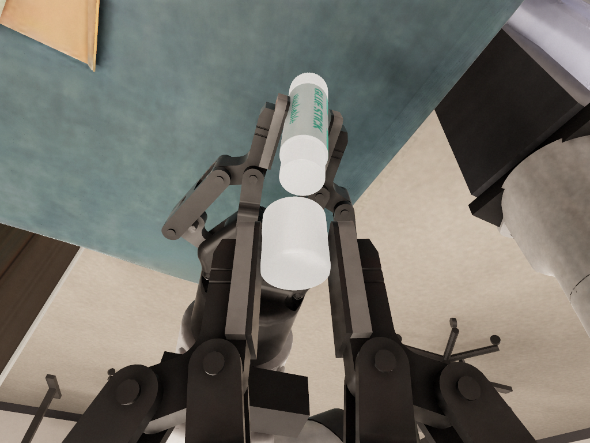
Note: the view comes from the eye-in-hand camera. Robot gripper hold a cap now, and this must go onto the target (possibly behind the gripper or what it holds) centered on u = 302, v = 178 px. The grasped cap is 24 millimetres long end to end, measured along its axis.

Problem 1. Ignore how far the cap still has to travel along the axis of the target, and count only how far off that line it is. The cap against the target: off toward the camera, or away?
toward the camera

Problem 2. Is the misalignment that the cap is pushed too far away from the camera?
No

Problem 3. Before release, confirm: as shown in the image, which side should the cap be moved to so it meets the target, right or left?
Right

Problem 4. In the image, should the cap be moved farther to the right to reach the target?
Yes

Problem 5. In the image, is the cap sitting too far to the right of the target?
No

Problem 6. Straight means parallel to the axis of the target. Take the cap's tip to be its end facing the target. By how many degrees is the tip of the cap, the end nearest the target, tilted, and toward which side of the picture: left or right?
5° to the left

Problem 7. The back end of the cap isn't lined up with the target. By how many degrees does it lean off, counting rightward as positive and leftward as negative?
+5°
